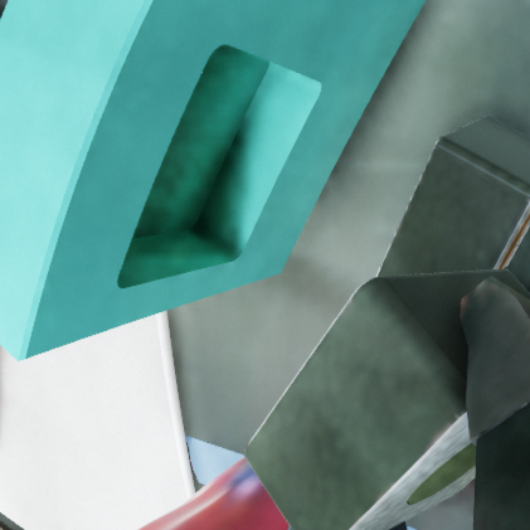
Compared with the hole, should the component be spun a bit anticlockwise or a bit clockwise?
clockwise
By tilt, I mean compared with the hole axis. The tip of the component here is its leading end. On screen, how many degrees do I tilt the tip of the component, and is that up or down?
18°, down
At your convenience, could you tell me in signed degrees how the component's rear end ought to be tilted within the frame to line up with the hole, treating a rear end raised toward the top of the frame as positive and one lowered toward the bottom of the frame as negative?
+18°
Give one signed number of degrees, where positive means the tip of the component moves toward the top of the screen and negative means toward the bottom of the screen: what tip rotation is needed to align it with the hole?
-18
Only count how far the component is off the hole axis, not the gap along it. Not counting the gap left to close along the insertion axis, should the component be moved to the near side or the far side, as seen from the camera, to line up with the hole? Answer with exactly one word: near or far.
far
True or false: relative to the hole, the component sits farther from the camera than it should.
False
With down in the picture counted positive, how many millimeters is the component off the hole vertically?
12 mm
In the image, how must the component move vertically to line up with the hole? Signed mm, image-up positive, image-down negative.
+12 mm
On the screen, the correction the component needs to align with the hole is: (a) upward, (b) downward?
(a) upward
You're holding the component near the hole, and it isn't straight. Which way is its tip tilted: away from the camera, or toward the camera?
away
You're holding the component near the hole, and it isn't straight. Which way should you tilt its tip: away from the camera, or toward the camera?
toward
